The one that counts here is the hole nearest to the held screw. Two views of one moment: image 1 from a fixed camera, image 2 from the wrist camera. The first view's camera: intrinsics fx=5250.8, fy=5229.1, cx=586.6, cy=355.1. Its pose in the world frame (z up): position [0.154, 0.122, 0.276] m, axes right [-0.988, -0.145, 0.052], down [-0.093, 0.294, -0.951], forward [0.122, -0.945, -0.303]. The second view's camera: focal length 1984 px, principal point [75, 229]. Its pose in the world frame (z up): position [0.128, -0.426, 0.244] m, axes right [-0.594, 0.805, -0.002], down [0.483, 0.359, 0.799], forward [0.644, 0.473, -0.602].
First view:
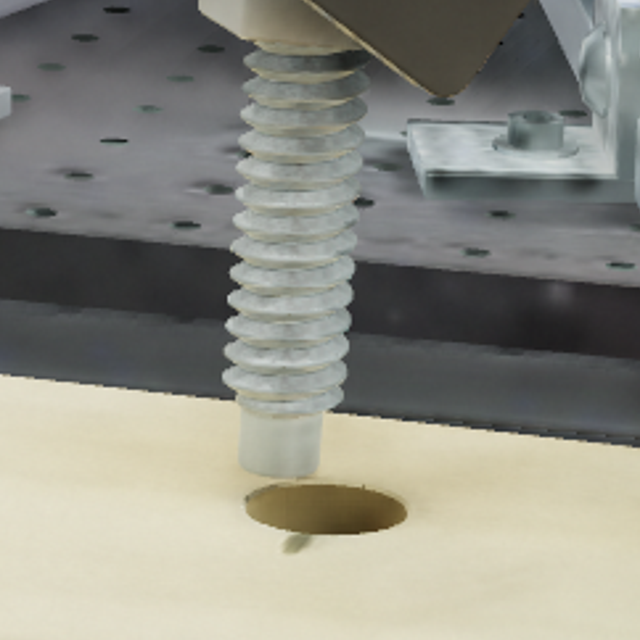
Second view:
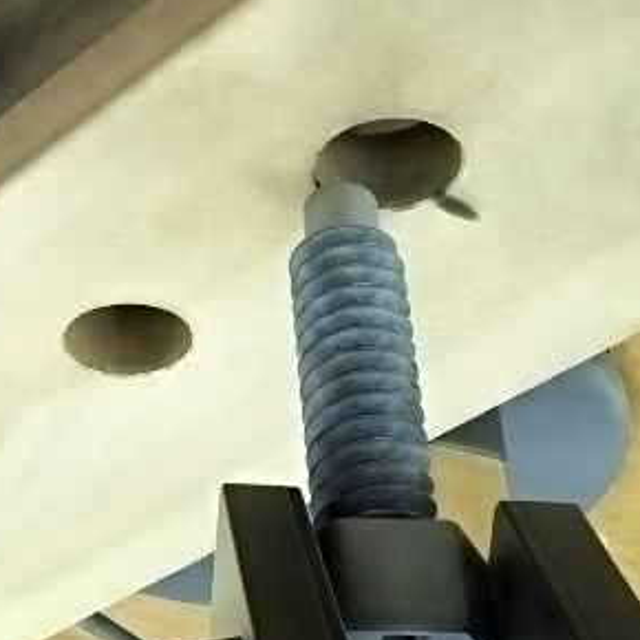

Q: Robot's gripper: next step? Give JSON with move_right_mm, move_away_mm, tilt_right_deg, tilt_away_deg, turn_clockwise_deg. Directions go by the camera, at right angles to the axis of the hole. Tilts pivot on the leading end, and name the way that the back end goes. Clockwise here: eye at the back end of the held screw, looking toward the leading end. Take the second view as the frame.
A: {"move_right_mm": 5.2, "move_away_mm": -1.7, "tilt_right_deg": -1, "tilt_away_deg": 2, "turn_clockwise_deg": 0}
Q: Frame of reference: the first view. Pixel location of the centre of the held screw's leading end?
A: [277, 468]
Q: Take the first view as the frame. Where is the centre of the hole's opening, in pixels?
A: [326, 507]
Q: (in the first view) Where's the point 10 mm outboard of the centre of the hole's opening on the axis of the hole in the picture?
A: [330, 401]
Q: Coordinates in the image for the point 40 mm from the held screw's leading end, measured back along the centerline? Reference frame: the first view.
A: [309, 34]
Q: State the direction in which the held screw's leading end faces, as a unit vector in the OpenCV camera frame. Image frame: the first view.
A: [-0.09, 0.95, 0.29]
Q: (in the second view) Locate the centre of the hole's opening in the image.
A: [388, 166]
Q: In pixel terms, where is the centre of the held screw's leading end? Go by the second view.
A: [339, 202]
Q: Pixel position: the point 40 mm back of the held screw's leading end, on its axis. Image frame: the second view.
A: [378, 558]
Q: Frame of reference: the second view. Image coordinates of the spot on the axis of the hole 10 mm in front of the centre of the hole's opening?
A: [398, 248]
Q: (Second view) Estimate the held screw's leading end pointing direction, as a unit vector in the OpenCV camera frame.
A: [0.00, -0.78, 0.63]
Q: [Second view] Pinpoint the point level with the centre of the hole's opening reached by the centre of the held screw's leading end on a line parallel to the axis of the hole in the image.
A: [337, 183]
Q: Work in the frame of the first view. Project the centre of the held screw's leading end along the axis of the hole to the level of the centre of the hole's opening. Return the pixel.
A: [276, 494]
